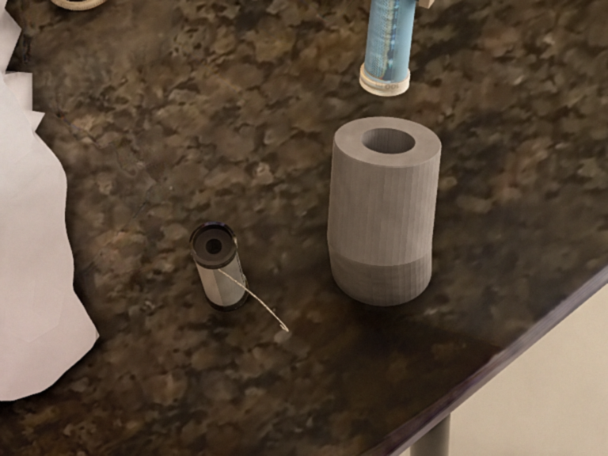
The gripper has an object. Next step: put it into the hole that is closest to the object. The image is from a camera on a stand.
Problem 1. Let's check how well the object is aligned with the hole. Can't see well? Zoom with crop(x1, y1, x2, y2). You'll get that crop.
crop(230, 0, 490, 260)
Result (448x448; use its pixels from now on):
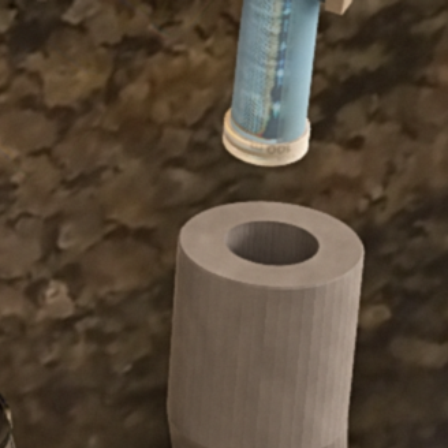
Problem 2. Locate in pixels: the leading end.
[264, 143]
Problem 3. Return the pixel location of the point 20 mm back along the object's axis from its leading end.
[272, 71]
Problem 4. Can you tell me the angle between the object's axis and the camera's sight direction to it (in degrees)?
57 deg
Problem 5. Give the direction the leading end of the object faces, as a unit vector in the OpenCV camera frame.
[-0.07, 0.79, 0.61]
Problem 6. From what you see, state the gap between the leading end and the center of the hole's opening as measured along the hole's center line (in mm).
29.1 mm
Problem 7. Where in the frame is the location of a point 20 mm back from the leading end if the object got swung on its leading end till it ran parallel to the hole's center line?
[271, 66]
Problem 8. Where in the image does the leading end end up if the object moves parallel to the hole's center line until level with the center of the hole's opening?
[256, 252]
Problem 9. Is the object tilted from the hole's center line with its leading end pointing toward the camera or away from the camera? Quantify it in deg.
away, 8 deg
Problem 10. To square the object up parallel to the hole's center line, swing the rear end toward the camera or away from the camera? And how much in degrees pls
away, 8 deg
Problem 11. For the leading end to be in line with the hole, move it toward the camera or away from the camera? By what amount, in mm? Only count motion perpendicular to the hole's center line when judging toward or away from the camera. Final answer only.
away, 5.6 mm
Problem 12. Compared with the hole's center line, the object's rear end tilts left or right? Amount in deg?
right, 2 deg
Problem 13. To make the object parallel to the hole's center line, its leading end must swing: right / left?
right
